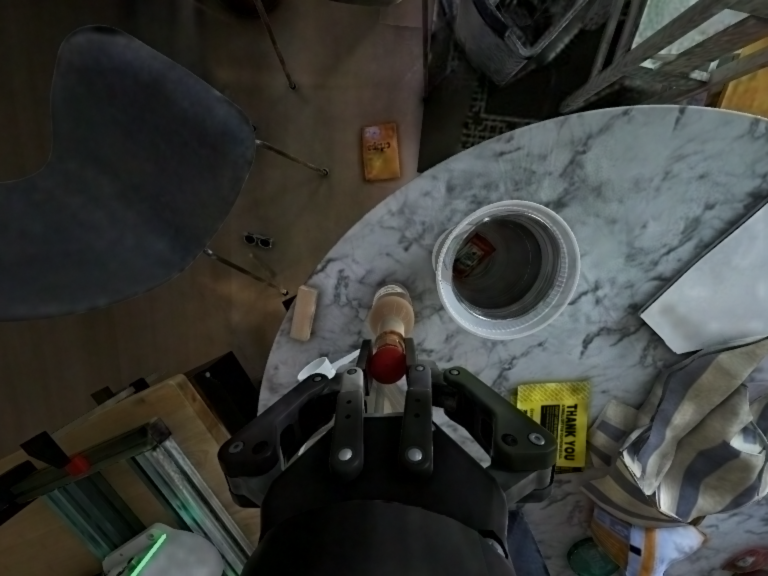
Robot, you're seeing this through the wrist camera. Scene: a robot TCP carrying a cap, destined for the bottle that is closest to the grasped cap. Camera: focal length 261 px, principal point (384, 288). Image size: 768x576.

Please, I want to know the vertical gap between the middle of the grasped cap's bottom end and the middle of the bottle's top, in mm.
13.1 mm
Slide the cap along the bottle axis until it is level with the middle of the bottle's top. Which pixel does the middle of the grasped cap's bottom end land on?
(389, 354)
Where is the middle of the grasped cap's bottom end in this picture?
(388, 363)
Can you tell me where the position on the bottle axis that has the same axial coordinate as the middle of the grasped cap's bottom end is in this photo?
(387, 364)
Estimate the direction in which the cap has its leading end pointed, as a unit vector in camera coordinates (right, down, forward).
[0.10, 0.16, 0.98]
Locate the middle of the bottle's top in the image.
(388, 356)
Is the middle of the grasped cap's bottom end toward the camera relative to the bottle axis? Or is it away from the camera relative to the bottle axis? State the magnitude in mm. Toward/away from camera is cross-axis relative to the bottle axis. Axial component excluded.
Toward, 1.0 mm
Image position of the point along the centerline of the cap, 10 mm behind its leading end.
(387, 365)
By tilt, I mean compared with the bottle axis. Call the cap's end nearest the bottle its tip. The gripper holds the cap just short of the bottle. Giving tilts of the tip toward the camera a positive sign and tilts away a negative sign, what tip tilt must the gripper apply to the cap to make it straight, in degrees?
+22°
